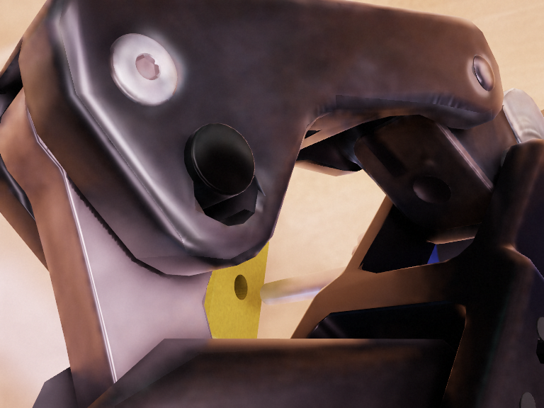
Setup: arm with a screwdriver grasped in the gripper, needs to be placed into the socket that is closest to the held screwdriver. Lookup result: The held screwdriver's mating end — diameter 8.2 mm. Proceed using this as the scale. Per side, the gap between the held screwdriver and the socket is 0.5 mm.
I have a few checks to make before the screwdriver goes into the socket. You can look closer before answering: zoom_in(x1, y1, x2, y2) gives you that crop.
zoom_in(200, 250, 340, 390)
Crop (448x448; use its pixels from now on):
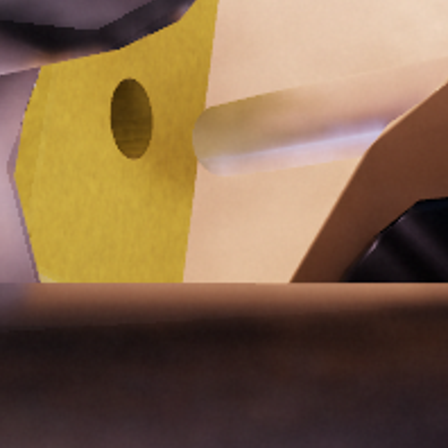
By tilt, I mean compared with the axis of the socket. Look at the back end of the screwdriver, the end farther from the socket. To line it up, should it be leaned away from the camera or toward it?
Away
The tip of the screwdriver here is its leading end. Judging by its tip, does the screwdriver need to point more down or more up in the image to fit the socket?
up
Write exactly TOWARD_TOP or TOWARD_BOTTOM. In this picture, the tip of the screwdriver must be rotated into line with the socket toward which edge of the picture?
TOWARD_TOP
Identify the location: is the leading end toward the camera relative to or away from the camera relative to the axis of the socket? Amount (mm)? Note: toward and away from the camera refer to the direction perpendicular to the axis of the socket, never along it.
toward, 0.2 mm
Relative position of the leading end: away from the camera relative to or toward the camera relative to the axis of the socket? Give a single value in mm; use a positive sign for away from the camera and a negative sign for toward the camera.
-0.2
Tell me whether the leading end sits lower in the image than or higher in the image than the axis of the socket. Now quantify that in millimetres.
lower, 3.0 mm
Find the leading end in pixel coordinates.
x=220, y=140
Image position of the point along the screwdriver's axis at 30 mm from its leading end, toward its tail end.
x=412, y=105
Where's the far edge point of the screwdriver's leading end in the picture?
x=248, y=137
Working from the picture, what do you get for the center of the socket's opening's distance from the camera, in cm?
20.4 cm
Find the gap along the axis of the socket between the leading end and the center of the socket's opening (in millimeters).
11.1 mm
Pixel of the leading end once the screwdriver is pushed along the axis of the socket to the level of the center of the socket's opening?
x=132, y=146
